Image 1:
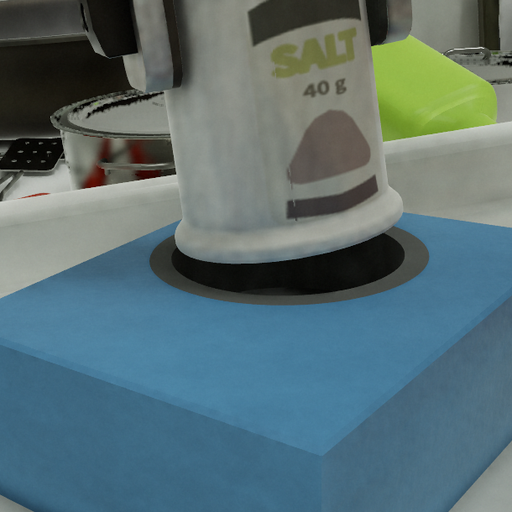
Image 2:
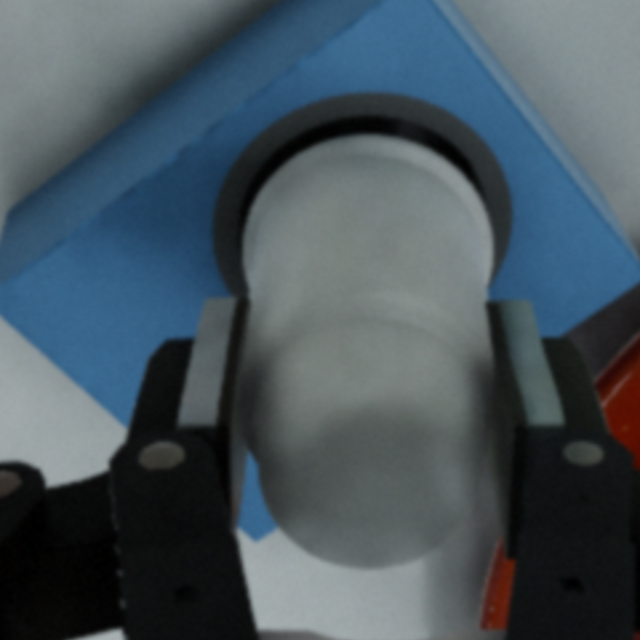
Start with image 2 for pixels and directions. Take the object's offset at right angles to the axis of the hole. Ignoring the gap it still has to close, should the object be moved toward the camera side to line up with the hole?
Yes
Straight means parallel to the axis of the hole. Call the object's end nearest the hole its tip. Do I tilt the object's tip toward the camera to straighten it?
Yes.
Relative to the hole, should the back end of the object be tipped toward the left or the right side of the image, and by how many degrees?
Toward the right side, 5 degrees
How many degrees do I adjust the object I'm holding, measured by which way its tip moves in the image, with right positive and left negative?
-5°
